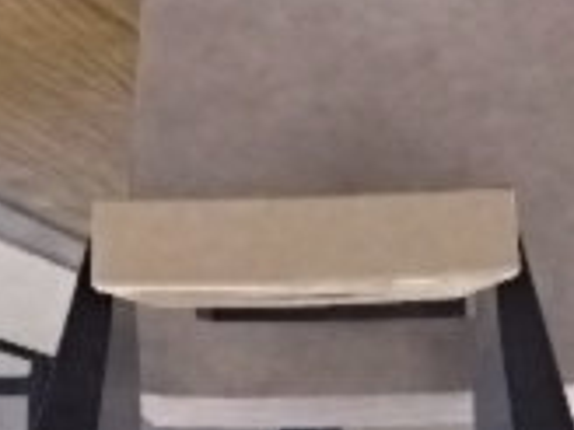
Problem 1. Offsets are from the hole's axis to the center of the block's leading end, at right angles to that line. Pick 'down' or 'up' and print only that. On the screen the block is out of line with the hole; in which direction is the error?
down
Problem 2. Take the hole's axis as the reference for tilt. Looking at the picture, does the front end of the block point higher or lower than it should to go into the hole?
higher
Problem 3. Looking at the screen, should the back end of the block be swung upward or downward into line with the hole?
upward
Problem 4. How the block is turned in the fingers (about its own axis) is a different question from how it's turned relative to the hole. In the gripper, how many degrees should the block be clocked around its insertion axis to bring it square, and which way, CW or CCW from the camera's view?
2° CW
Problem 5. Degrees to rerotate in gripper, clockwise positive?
+2°
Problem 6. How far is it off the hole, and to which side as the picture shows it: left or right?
5.3 mm to the left
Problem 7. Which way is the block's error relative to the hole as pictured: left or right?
Left
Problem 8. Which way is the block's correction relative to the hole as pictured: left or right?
Right
